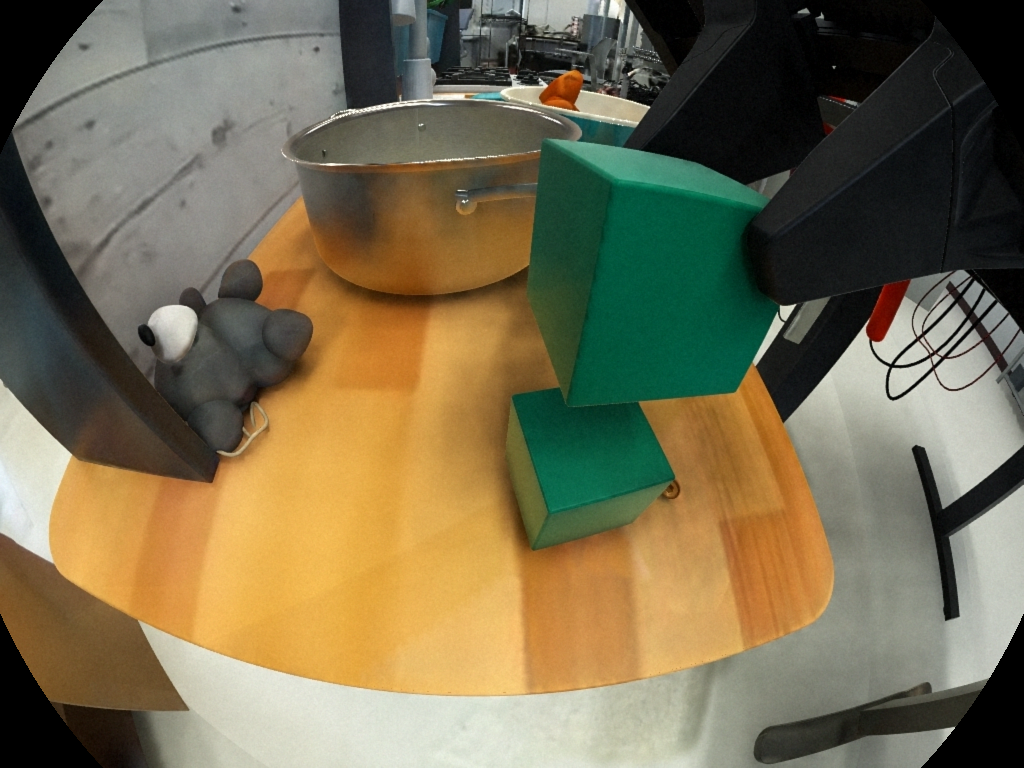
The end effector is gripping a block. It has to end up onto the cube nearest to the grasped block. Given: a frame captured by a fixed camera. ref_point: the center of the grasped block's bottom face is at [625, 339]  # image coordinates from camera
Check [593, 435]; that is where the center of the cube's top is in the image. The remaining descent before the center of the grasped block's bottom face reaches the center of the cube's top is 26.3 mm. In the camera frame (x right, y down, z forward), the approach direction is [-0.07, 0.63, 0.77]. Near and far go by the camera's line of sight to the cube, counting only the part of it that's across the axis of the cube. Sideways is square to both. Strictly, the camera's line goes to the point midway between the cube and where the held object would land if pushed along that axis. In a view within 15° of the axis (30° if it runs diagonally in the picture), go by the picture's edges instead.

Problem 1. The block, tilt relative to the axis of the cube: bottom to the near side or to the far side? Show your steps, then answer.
Bottom at [625, 339]
20 mm back along its center line: [656, 228]
If it were straight, that would be at [663, 236]
The difference has a component of 6.7 px to the far side
At about 2.75 px/mm, that's 6.7 / 2.75 = 2.4 mm
Its top leans asin(2.4 / 20) = 7° that way, so its bottom points to the near side
Answer: near side

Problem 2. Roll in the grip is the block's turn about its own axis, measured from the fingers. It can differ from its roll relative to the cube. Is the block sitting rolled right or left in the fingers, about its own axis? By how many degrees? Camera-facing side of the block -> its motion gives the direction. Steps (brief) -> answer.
Across its bottom, its midline runs from [542, 342] to [695, 339]
Square in the fingers, that would run from [545, 348] to [690, 333]
So it's rolled about 7° left
Answer: 7° left

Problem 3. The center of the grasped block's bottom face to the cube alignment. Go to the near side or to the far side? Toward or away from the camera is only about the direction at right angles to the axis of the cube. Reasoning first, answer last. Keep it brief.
Bottom at [625, 339], cube at [593, 435]
Gap along the axis ≈ 26.3 mm
Pushed straight on, it lands at [590, 426]
Its miss has a component of 7.2 px to the far side
Scale that way ≈ 3.74 px/mm
Offset = 7.2 / 3.74 = 1.9 mm
Answer: near side

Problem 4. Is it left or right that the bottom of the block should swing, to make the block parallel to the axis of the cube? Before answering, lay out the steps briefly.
Bottom at [625, 339]
20 mm back along its center line: [656, 228]
If it were straight, that would be at [663, 236]
The difference has a component of 9.0 px left
At about 7.16 px/mm, that's 9.0 / 7.16 = 1.3 mm
Its top leans asin(1.3 / 20) = 4° that way, so its bottom points right
Answer: left

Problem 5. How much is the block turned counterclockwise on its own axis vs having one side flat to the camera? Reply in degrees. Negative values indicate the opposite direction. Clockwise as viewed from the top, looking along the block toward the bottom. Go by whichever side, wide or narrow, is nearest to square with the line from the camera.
32

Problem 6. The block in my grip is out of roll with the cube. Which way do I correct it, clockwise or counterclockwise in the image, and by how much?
Counterclockwise, by 6°.

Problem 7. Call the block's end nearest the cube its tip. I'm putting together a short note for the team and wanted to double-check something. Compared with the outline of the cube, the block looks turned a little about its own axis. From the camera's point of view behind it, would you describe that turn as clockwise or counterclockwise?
Clockwise

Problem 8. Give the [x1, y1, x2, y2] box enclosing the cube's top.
[510, 374, 678, 514]

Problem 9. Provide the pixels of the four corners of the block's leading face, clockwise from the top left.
[525, 295], [661, 297], [736, 394], [566, 409]

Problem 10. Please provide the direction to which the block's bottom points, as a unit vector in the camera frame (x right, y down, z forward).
[-0.07, 0.73, 0.68]

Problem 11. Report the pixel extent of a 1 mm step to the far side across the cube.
3.8
